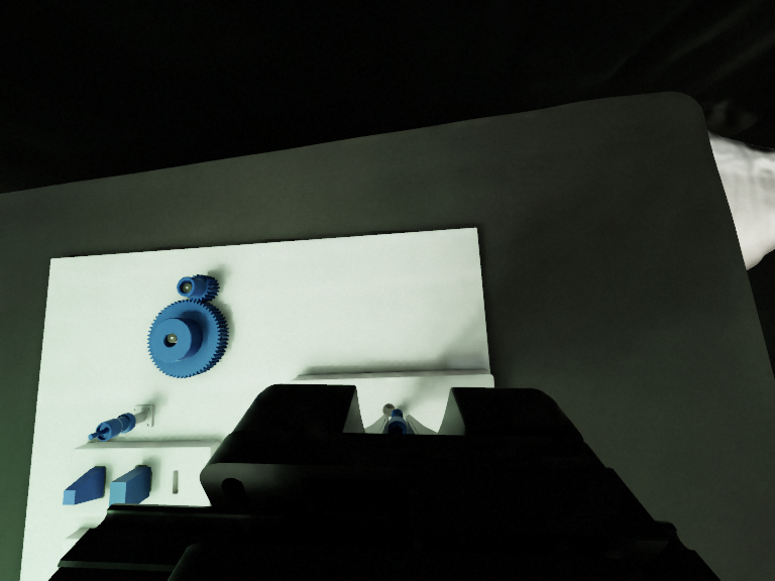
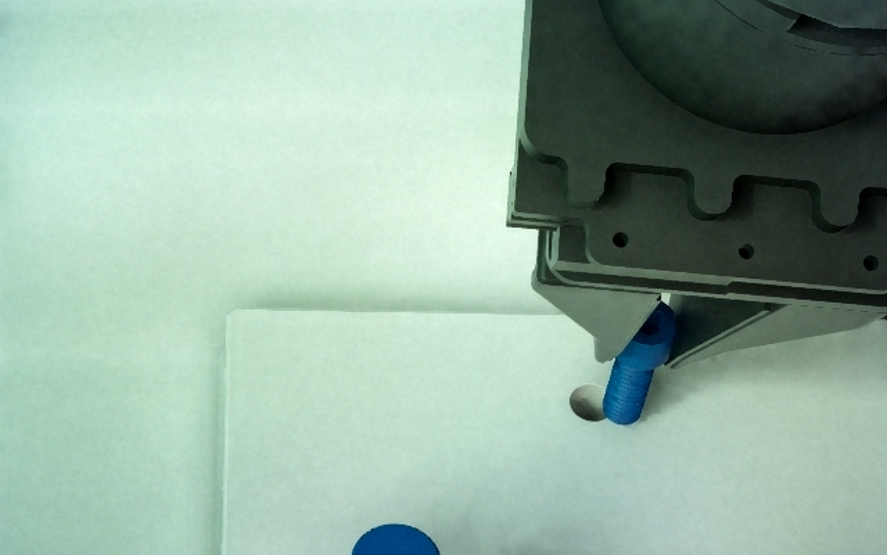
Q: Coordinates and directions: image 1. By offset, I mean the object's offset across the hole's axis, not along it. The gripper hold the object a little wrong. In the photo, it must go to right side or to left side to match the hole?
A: Left side

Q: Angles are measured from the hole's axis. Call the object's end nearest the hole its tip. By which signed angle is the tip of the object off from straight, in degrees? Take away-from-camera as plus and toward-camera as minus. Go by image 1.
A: +4°

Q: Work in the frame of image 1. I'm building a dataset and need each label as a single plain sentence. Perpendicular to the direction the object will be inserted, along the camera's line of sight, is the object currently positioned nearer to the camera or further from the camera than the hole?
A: It is positioned further from the camera.

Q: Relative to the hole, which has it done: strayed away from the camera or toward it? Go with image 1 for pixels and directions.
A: away

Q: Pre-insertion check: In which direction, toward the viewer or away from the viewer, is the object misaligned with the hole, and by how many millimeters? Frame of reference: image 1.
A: Away from the viewer, 1.6 mm
